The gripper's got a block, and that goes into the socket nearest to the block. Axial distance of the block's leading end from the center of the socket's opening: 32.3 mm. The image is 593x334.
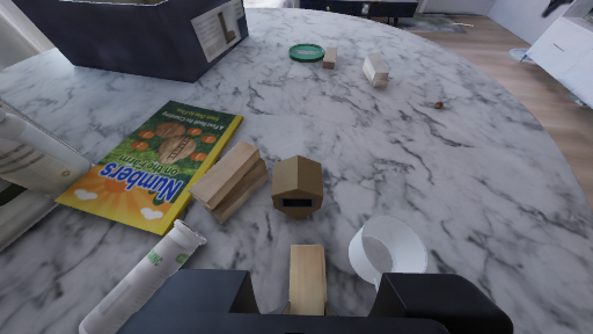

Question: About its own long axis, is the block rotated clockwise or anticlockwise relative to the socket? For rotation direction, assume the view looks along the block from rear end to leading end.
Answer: anticlockwise
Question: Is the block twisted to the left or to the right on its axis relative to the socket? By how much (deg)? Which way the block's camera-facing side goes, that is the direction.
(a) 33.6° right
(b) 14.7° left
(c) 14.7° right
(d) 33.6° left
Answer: b
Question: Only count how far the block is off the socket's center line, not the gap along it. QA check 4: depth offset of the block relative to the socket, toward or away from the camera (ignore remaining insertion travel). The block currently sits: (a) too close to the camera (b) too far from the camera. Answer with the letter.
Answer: b
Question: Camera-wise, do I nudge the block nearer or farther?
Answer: nearer
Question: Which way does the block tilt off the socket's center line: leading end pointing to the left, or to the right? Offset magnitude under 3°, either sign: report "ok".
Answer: ok
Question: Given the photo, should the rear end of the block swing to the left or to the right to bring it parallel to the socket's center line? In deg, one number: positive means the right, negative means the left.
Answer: 0.2
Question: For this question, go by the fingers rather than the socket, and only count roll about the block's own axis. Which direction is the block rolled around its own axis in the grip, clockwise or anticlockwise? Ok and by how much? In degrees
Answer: 13.3° anticlockwise
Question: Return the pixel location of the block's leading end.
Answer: (307, 246)
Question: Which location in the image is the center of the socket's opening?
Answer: (297, 202)
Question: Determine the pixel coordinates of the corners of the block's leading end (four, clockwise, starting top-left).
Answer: (290, 245), (321, 244), (324, 247), (295, 247)
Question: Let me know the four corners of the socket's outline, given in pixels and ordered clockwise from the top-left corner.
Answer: (281, 198), (312, 199), (311, 206), (283, 206)
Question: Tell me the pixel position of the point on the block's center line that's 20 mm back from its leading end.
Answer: (308, 274)
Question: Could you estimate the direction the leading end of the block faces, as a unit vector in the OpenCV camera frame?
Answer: [0.02, -0.85, 0.52]
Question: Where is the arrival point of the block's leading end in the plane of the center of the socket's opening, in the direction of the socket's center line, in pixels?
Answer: (306, 208)
